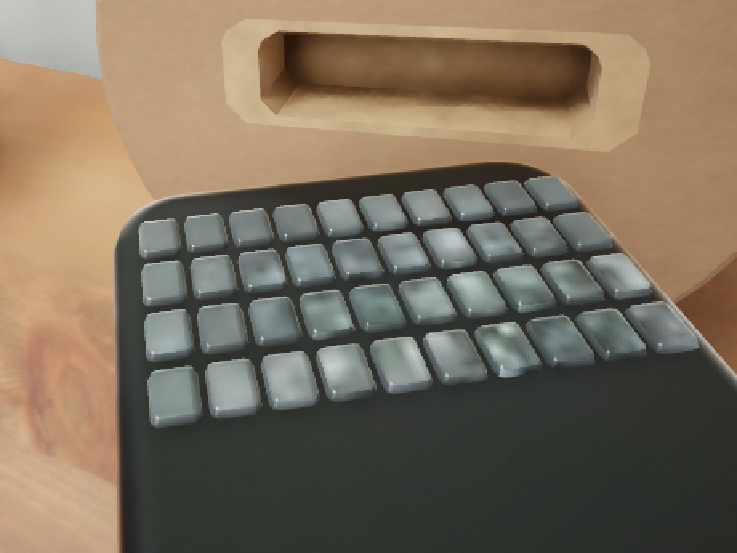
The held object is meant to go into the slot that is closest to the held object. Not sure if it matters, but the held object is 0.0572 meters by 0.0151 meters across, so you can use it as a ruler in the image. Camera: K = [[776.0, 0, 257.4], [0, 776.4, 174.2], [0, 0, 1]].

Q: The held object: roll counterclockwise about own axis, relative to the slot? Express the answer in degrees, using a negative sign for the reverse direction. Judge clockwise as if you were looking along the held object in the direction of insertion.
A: -2
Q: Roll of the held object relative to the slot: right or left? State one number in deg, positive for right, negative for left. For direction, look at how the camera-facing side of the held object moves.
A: +2
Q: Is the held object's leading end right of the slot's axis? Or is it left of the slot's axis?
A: left
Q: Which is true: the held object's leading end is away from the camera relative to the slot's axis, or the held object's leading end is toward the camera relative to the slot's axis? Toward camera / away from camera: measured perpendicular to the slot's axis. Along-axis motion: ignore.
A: away
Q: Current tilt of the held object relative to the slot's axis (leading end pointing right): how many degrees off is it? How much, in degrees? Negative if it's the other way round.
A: -27
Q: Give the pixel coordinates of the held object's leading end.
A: [334, 209]
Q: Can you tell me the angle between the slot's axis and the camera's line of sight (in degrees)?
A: 22°
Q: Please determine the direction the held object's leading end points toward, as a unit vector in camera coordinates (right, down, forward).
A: [-0.16, -0.55, 0.82]
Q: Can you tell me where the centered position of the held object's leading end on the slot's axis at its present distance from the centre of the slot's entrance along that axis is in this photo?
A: [377, 206]
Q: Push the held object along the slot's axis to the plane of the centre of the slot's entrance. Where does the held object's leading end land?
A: [386, 87]
